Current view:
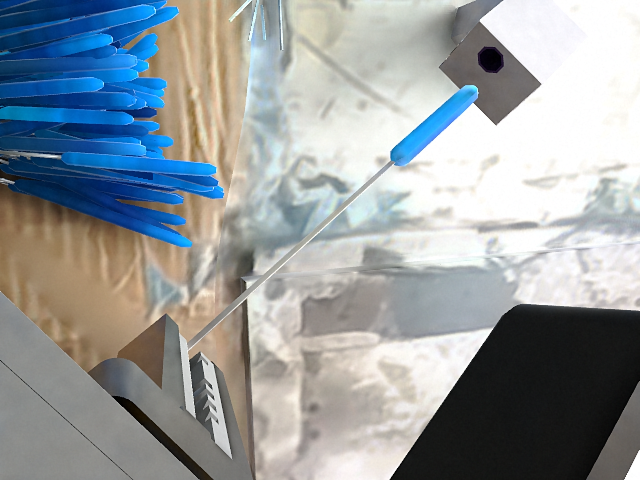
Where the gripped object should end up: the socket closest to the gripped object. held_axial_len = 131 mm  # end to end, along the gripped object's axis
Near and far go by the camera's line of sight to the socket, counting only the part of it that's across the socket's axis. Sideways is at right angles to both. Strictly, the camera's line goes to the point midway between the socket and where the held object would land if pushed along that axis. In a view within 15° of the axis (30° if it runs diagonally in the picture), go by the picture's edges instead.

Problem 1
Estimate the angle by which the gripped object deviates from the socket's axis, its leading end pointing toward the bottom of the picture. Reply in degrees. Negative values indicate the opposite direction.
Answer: 1
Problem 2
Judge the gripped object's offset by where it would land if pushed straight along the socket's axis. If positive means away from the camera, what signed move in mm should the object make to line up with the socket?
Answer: +10.8 mm
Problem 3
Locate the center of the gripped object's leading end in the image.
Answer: (473, 89)
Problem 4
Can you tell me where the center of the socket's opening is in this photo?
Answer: (490, 59)
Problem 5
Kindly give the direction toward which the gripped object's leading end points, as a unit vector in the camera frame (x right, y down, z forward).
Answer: [0.61, -0.56, 0.56]
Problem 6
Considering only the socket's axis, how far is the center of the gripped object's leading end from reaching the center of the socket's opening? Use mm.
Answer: 31.2 mm
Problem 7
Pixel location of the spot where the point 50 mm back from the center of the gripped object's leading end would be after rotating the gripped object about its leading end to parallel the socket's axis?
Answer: (383, 174)
